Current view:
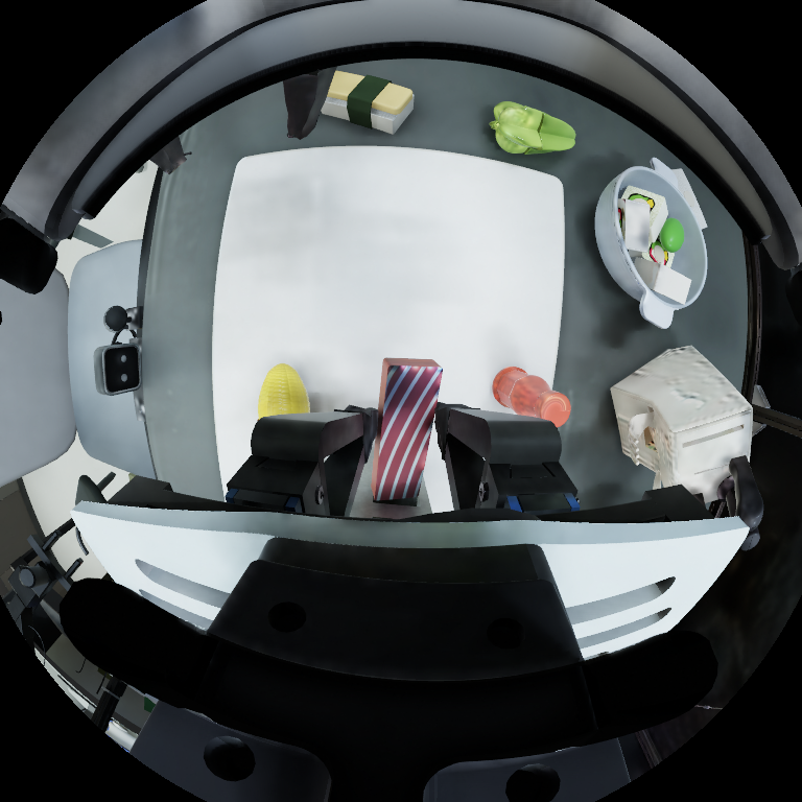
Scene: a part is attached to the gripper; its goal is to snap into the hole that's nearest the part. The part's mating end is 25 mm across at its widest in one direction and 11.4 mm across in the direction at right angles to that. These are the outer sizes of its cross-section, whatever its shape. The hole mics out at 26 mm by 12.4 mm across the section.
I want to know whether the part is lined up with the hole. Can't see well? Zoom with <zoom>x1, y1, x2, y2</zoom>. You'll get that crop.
<zoom>260, 300, 500, 540</zoom>
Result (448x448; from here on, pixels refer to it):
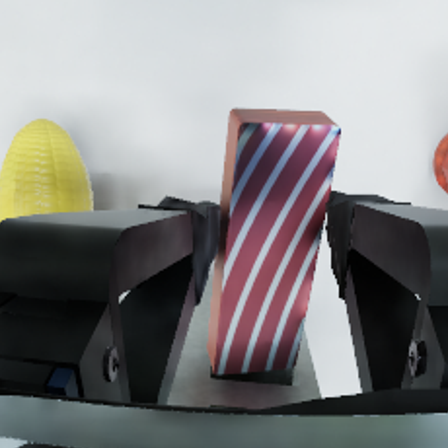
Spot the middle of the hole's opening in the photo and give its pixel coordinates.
(254, 371)
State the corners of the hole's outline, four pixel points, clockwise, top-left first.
(211, 357), (295, 364), (299, 386), (210, 378)
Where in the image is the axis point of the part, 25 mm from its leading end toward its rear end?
(260, 293)
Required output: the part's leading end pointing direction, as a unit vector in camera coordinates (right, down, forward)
[-0.12, 0.90, 0.42]
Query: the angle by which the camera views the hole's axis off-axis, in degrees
59
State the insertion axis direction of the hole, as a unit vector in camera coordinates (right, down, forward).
[-0.13, 0.97, 0.22]
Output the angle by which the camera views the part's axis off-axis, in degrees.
48
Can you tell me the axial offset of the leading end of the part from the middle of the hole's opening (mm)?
2.3
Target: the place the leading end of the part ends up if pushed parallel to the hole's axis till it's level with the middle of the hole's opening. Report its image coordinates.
(249, 366)
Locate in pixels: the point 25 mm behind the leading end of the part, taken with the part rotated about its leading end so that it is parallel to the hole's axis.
(261, 284)
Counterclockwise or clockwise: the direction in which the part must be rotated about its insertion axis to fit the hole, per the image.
clockwise
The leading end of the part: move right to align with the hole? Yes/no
Yes
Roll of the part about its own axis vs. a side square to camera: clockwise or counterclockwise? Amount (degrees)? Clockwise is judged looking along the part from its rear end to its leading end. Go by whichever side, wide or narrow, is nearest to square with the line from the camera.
19 degrees counterclockwise
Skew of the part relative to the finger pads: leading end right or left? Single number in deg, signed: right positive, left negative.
-6
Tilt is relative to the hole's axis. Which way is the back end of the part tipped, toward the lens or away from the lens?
Toward the lens
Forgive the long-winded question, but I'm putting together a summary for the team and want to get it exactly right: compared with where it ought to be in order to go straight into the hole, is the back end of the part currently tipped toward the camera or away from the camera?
Toward
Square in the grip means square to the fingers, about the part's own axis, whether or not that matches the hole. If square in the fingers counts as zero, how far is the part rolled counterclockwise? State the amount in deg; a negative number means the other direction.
17
